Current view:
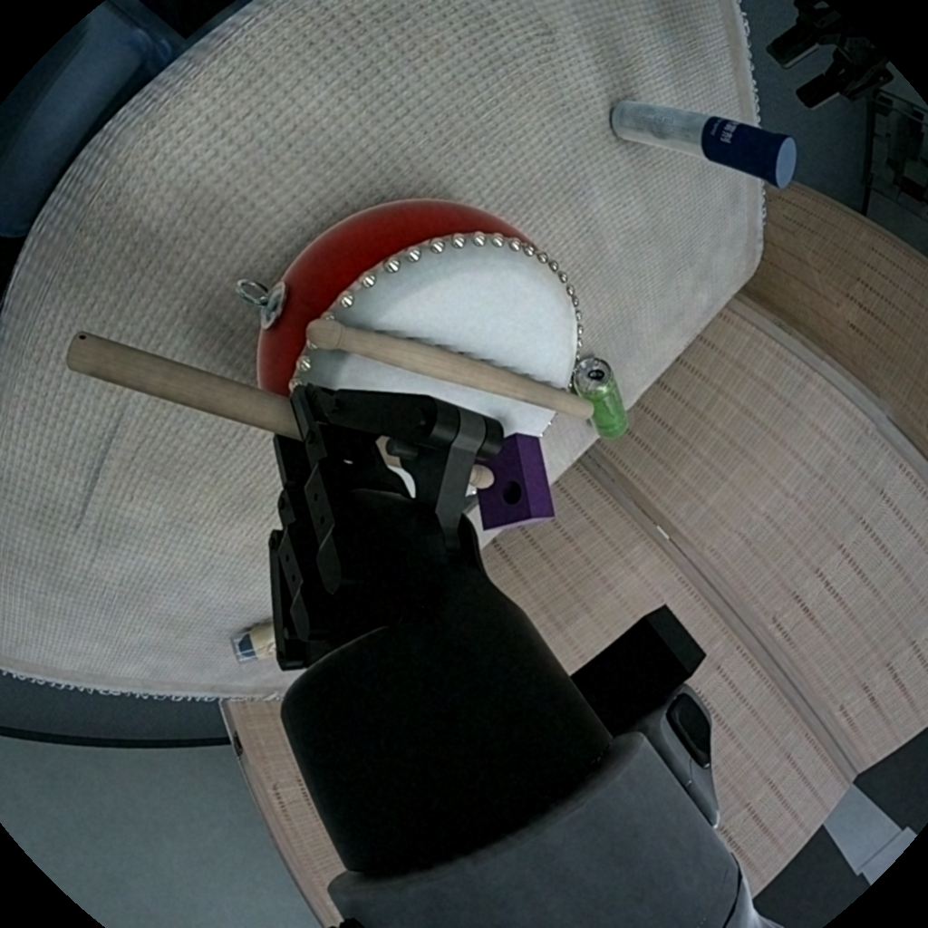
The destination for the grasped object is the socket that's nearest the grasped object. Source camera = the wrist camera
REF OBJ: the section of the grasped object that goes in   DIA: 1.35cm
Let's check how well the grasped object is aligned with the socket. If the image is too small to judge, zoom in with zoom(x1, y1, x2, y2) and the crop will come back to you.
zoom(460, 410, 560, 510)
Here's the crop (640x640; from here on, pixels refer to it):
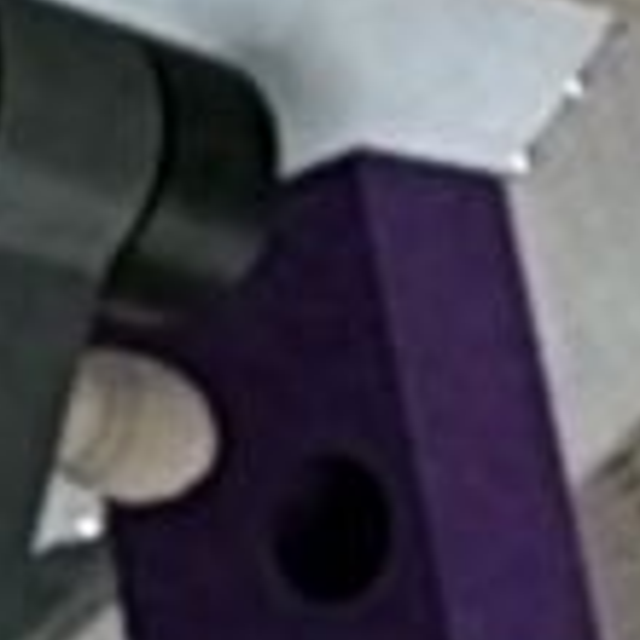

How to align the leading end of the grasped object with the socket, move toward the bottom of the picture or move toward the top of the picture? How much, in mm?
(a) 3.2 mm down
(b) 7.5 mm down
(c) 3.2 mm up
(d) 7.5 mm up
b

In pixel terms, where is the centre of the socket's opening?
(329, 528)

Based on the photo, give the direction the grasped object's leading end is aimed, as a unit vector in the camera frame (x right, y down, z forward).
[0.76, 0.24, 0.61]

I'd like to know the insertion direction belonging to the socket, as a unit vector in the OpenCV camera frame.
[0.72, 0.06, 0.69]

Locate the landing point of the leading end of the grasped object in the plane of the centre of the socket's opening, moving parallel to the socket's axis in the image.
(322, 454)

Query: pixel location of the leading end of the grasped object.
(196, 449)

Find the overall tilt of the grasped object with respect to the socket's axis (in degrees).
12°
